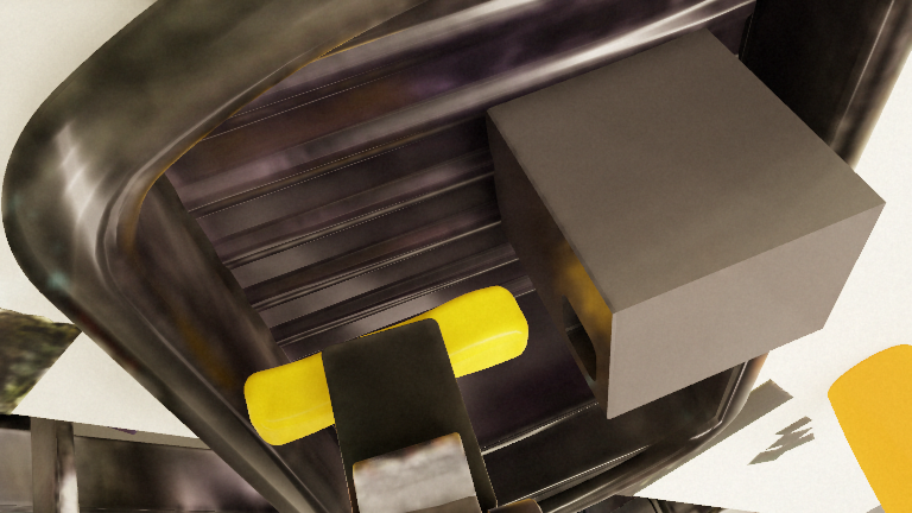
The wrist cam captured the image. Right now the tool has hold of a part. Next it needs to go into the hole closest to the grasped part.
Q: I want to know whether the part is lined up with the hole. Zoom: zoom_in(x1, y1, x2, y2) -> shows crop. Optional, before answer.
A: zoom_in(420, 190, 690, 460)
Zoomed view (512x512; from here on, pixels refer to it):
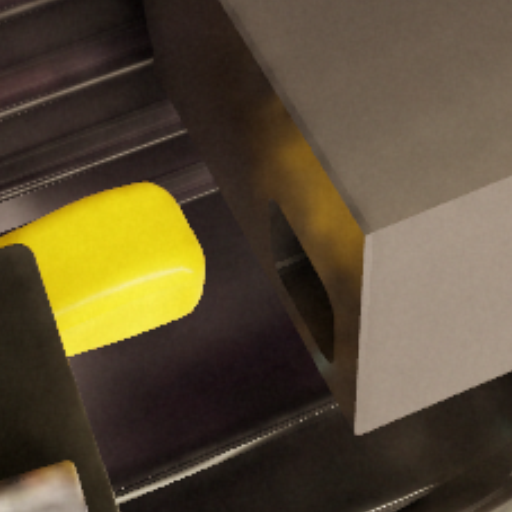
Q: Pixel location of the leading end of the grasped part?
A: (190, 239)
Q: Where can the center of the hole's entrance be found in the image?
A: (301, 281)
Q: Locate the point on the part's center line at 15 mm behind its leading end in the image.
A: (53, 290)
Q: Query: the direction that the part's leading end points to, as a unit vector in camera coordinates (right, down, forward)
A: [0.93, -0.33, 0.16]
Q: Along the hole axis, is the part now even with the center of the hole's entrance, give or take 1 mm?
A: no
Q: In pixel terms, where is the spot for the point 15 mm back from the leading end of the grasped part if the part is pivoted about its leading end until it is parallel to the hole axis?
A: (54, 294)
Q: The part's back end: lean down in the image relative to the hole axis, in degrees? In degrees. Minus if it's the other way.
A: -1
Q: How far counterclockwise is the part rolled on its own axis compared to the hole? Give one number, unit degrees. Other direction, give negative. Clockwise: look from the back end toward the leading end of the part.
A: -6
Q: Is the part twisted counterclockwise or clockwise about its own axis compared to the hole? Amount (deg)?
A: clockwise, 6°
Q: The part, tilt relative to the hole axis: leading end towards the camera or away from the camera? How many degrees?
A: away, 4°
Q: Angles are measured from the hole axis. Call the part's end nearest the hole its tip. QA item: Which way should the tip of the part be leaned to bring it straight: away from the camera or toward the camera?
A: The tip should be leaned 4° toward the camera.
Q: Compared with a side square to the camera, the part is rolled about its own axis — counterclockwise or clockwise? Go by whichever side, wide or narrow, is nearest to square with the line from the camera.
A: counterclockwise
